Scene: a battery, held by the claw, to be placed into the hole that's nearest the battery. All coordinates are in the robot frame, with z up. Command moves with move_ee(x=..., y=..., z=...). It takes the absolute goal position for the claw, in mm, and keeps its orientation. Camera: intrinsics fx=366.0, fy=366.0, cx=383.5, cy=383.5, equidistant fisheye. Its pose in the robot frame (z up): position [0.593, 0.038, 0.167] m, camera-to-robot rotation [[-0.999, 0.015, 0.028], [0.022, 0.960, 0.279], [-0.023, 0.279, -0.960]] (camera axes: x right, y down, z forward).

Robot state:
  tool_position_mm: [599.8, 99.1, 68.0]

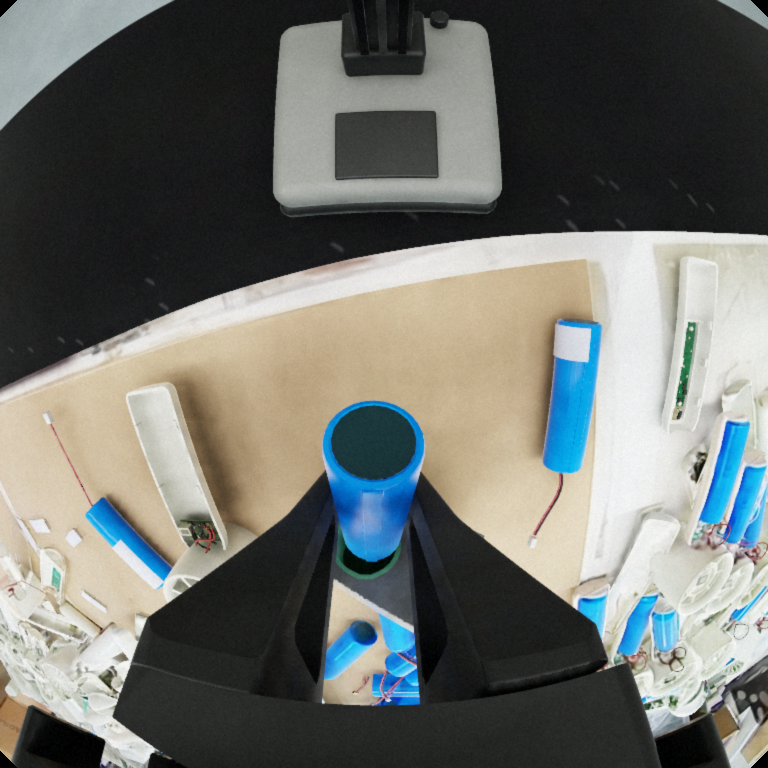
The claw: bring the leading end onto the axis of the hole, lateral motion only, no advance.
move_ee(x=602.3, y=101.3, z=71.3)
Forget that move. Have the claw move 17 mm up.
move_ee(x=599.8, y=99.1, z=85.0)
